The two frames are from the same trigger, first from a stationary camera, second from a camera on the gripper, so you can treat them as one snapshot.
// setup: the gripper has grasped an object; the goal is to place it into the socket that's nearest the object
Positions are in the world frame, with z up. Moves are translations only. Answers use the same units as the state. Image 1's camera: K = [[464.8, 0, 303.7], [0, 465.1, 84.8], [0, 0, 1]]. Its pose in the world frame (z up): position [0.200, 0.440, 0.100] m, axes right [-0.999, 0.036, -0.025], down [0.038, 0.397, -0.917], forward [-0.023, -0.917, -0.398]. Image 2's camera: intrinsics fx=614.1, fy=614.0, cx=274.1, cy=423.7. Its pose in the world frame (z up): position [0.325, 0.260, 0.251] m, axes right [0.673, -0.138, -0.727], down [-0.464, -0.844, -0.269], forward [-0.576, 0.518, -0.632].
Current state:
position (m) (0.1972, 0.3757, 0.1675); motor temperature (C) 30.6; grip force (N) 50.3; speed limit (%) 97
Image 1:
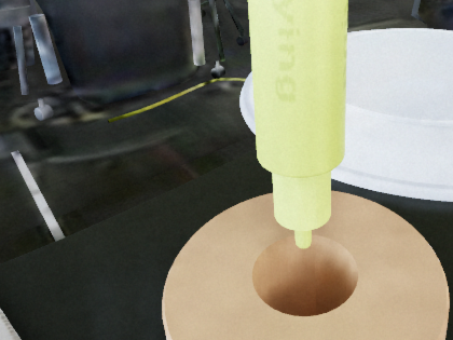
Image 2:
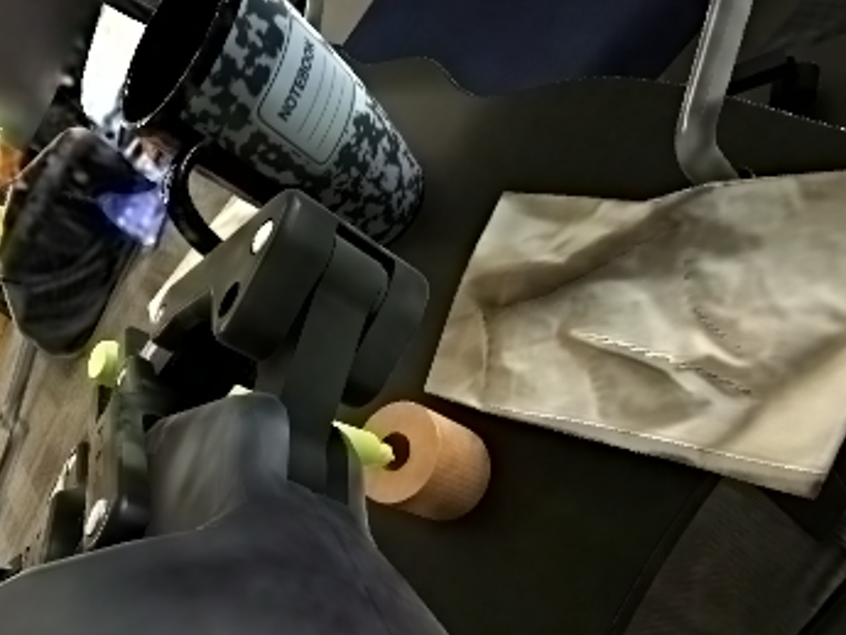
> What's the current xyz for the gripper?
(0.1972, 0.3757, 0.1675)

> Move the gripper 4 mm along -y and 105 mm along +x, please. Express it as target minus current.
(0.1050, -0.0040, 0.0000)
